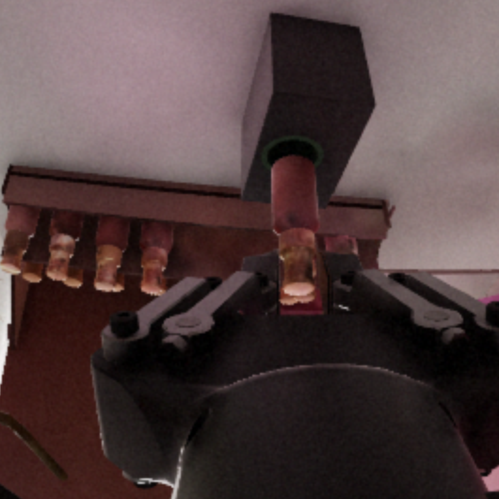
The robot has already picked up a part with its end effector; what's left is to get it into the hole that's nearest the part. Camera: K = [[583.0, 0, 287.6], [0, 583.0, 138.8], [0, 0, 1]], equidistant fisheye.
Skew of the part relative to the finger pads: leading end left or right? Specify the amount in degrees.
left, 1 degree

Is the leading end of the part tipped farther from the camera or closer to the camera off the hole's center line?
closer

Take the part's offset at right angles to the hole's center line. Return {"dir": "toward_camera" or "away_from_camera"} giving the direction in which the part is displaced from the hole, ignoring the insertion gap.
{"dir": "away_from_camera"}

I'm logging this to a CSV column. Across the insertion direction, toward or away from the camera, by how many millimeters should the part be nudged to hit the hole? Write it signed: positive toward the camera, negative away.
2.0

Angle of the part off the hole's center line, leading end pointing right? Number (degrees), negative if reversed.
0

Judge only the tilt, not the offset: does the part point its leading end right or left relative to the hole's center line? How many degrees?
0 degrees

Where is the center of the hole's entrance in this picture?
(292, 156)

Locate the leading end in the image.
(292, 166)

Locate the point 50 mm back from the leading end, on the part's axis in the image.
(299, 270)

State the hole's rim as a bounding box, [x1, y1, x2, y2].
[267, 139, 317, 172]

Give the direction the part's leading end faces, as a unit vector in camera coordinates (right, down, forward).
[-0.04, -0.78, 0.62]

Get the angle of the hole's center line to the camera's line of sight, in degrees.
51 degrees

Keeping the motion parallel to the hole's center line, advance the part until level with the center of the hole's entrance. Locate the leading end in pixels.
(292, 159)

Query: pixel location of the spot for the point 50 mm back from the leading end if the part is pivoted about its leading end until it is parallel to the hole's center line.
(298, 268)

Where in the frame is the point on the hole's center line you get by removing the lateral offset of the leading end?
(292, 163)

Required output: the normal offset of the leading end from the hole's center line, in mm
2.0 mm
